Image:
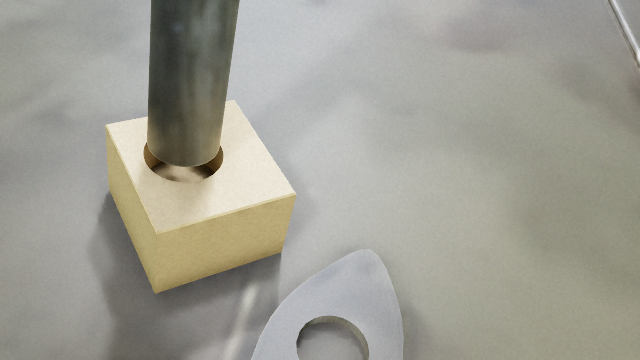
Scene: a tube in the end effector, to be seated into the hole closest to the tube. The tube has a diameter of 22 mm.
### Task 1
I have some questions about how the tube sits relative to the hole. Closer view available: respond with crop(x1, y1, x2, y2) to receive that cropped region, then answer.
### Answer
crop(40, 0, 290, 250)
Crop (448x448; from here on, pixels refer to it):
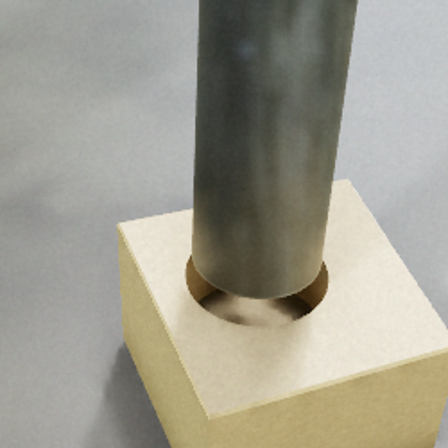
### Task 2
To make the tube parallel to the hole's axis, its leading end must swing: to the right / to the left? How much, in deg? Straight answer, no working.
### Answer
Right, 1°
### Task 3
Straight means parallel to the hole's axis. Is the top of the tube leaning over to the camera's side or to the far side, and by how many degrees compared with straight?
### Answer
To the far side, 2 degrees.
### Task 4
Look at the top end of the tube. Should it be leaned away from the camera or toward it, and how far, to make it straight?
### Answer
Toward the camera, 2 degrees
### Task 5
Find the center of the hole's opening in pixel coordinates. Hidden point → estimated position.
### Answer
(258, 275)
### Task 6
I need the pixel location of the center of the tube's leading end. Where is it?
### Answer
(257, 255)
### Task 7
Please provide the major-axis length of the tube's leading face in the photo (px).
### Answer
130 px
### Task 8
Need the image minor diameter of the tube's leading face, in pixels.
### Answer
85 px
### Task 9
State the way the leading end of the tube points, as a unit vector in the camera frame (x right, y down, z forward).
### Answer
[-0.21, 0.70, 0.68]
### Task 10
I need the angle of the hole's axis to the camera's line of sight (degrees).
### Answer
45°
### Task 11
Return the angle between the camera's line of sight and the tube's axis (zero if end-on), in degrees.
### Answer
48°
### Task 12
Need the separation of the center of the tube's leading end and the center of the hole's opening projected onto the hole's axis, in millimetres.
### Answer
5 mm
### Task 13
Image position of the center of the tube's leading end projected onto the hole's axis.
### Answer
(259, 256)
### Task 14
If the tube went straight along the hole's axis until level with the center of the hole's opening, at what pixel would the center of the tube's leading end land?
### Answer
(256, 274)
